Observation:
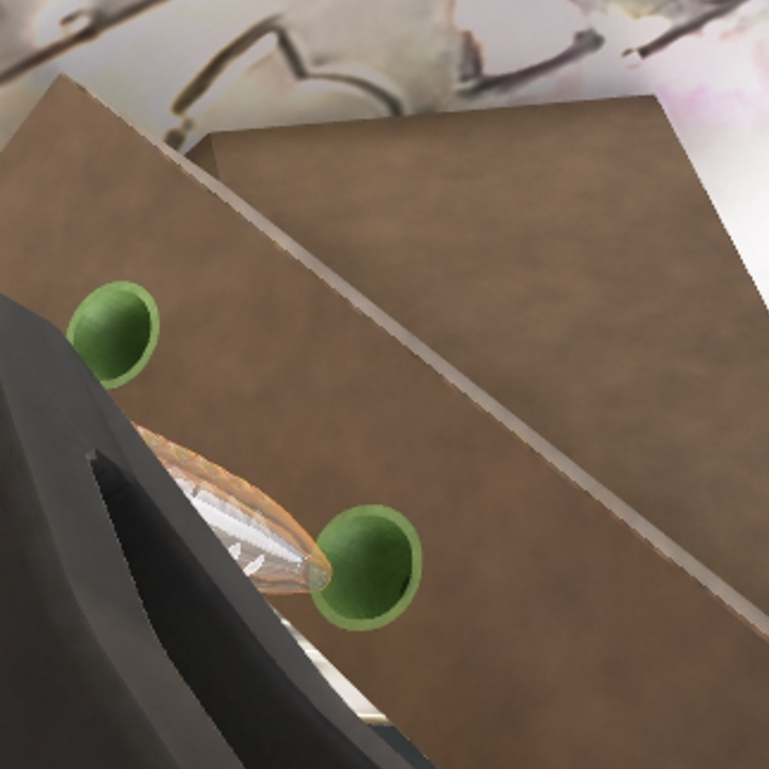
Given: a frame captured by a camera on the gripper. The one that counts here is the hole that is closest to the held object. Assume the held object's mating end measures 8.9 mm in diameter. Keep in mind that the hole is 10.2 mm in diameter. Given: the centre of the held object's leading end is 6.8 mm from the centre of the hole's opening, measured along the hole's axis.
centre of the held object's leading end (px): (314, 573)
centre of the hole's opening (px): (364, 567)
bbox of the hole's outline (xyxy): [317, 515, 412, 620]
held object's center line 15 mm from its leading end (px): (242, 539)
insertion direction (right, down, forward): [0.51, 0.31, 0.80]
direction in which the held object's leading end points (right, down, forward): [0.44, 0.30, 0.84]
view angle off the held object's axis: 27 degrees
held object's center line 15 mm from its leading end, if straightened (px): (231, 537)
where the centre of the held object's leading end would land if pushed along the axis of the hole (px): (349, 588)
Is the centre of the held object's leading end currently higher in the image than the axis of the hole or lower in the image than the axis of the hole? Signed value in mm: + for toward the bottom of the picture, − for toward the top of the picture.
2.4
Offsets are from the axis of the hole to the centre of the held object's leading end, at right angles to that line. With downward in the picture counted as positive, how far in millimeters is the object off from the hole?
+2.4 mm
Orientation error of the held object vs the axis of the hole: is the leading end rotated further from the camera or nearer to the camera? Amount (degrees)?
4 degrees further
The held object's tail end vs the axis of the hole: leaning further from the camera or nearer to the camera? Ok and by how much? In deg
4 degrees nearer
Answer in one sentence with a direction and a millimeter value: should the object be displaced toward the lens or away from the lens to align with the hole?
It should be displaced 0.6 mm toward the lens.
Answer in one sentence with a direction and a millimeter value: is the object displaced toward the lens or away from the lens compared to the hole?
It is displaced 0.6 mm away from the lens.
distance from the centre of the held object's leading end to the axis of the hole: 2.5 mm
